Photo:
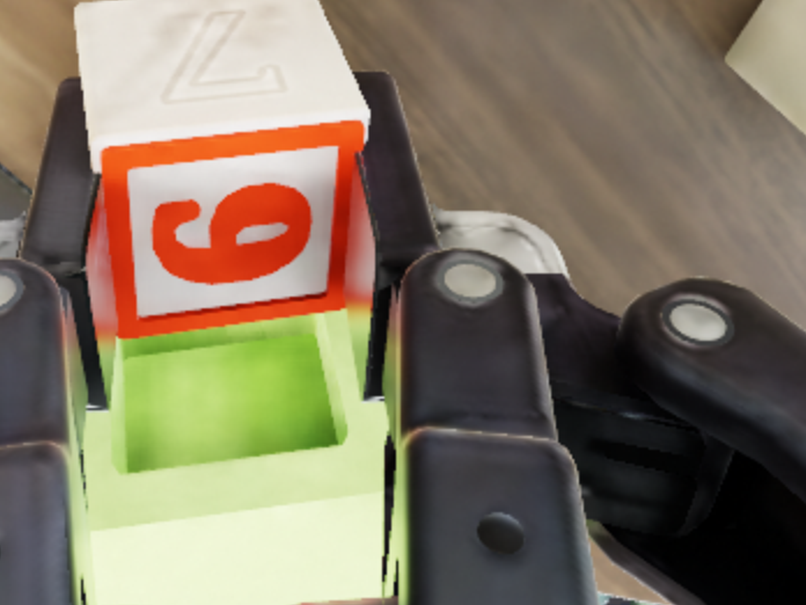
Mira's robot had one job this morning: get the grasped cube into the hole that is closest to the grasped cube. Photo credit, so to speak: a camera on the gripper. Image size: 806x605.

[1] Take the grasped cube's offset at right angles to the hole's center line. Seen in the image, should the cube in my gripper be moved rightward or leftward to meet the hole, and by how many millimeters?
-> Leftward, 1.1 mm
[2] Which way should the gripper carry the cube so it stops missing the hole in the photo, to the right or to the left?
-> It should carry it to the left.
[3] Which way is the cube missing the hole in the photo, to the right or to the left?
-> It's missing it to the right.
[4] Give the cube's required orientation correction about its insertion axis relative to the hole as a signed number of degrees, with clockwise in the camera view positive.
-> 4.3°
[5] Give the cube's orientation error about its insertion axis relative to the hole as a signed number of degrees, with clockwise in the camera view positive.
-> -4.3°
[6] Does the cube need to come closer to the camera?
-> Yes.
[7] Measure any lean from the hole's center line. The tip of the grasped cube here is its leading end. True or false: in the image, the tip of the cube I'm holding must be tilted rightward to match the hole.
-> True
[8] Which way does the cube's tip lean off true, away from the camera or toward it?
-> Toward
